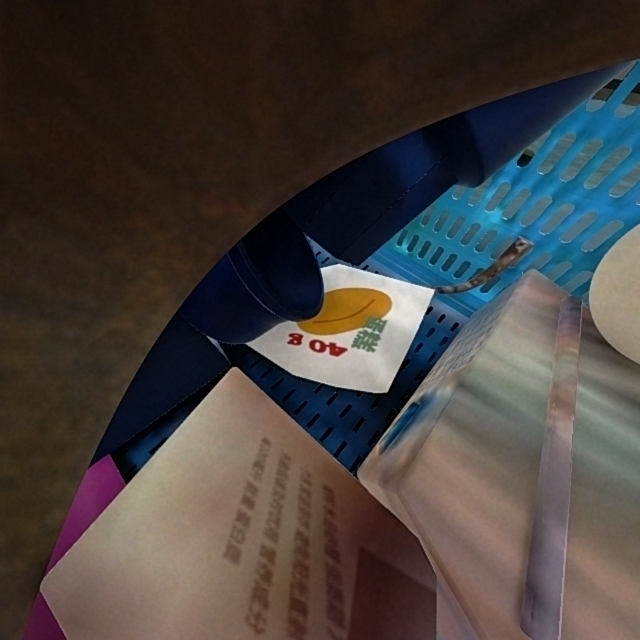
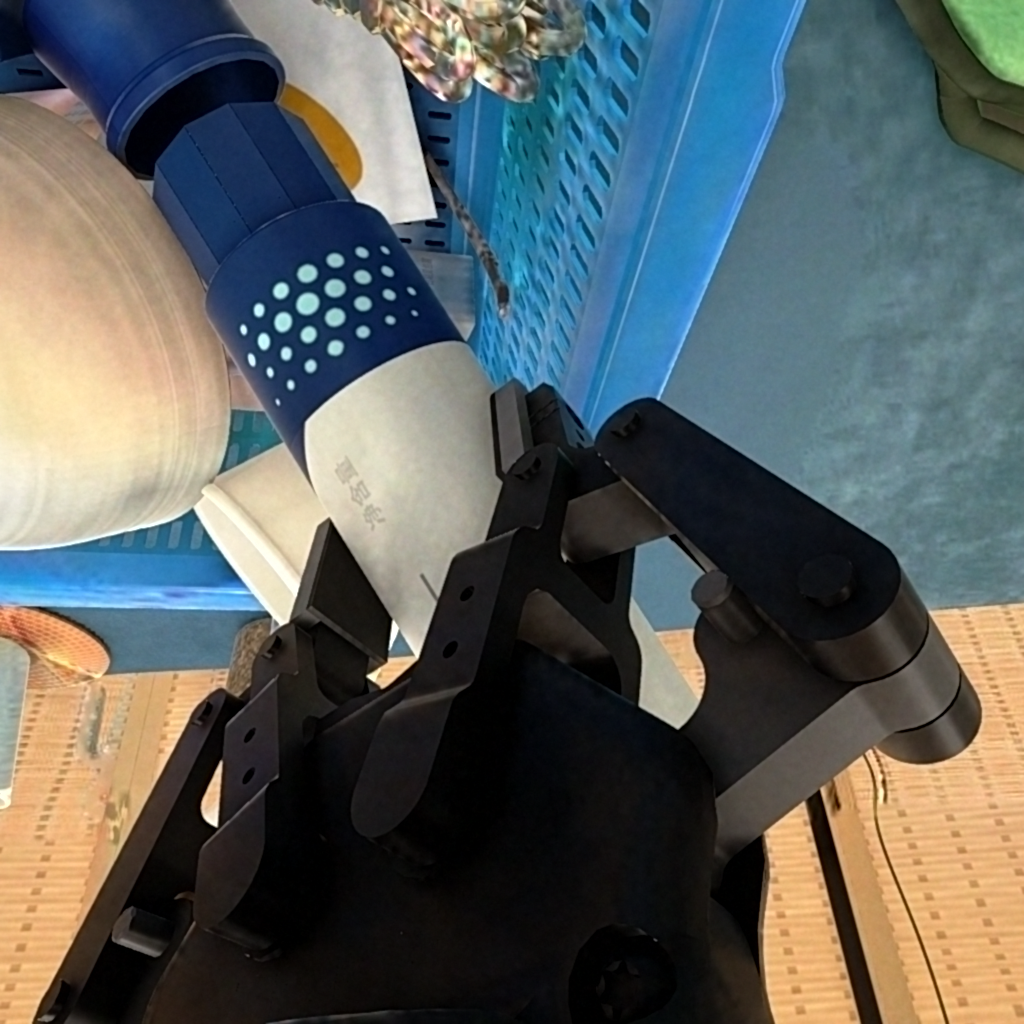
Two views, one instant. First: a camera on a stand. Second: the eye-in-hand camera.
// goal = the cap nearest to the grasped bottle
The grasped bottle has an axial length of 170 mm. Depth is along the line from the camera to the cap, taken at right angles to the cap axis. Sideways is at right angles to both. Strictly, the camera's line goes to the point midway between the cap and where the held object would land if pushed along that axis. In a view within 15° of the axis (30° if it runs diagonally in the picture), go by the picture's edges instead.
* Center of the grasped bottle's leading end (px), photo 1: [317, 210]
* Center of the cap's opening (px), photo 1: [288, 252]
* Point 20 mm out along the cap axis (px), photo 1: [340, 222]
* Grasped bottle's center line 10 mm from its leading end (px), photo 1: [341, 181]
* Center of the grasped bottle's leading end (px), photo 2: [236, 171]
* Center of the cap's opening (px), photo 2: [204, 121]
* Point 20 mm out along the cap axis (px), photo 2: [255, 194]
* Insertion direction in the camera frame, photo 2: [-0.55, -0.81, -0.22]
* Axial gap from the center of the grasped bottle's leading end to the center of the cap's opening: 15.4 mm
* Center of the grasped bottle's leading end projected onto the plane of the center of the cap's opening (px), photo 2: [195, 113]
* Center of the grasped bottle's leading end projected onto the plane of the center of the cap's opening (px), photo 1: [277, 235]
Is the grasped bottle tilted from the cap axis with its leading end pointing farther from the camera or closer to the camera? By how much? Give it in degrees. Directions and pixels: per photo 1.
2° farther
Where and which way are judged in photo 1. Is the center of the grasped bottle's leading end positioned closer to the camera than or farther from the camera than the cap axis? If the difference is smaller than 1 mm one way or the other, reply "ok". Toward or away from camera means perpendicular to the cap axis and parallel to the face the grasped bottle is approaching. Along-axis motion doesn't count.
ok
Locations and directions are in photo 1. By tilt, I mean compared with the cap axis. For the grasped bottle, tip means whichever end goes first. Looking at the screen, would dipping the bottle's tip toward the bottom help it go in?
No
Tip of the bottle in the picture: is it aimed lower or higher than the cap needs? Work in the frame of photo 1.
lower
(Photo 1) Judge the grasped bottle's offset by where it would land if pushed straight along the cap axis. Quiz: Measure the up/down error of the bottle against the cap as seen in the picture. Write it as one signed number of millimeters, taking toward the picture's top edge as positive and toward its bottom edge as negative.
+6.2 mm
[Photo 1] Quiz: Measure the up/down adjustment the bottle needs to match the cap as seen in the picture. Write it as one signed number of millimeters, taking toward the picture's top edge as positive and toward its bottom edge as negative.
-6.2 mm
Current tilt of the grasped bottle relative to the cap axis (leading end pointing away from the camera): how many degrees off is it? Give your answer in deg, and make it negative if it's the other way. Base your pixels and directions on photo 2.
17
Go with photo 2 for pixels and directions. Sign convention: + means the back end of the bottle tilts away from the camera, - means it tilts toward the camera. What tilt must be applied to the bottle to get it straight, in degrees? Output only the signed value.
+17
